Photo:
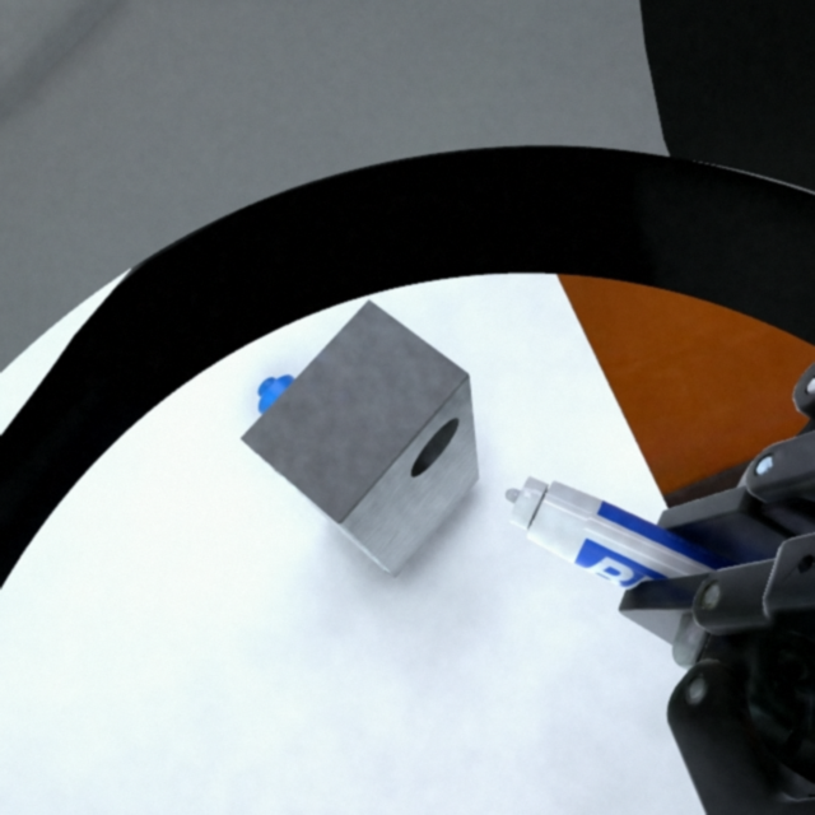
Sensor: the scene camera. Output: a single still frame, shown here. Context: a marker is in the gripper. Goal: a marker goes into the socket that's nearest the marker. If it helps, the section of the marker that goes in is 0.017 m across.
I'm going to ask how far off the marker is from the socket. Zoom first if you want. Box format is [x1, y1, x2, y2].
[360, 340, 710, 690]
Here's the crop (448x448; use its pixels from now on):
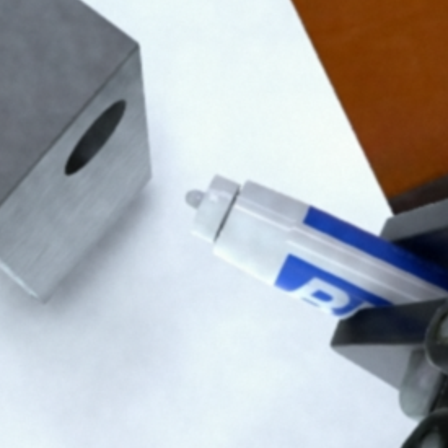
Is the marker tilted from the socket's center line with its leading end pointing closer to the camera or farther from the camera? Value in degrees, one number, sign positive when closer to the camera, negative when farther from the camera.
2
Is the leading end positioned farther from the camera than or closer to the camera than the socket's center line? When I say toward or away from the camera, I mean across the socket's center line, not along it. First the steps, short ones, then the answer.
Leading end at [186, 194], socket at [95, 137]
Gap along the axis ≈ 19.6 mm
Pushed straight in, it lands at [109, 134]
Its miss has a component of 8.7 px farther from the camera
Scale that way ≈ 1.18 px/mm
Offset = 8.7 / 1.18 = 7.4 mm
So: farther
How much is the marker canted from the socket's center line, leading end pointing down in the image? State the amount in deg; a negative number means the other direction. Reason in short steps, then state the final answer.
Leading end at [186, 194]
30 mm back along its center line: [331, 263]
If it were straight, that would be at [312, 294]
The difference has a component of 35.5 px up in the image
At about 5.33 px/mm, that's 35.5 / 5.33 = 6.7 mm
Its rear end leans asin(6.7 / 30) = 13° that way, so its leading end points down in the image
So: 13
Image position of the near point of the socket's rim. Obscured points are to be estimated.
[86, 130]
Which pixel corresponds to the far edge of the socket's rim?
[104, 144]
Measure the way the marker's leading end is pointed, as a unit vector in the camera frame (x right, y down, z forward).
[-0.88, -0.41, 0.26]
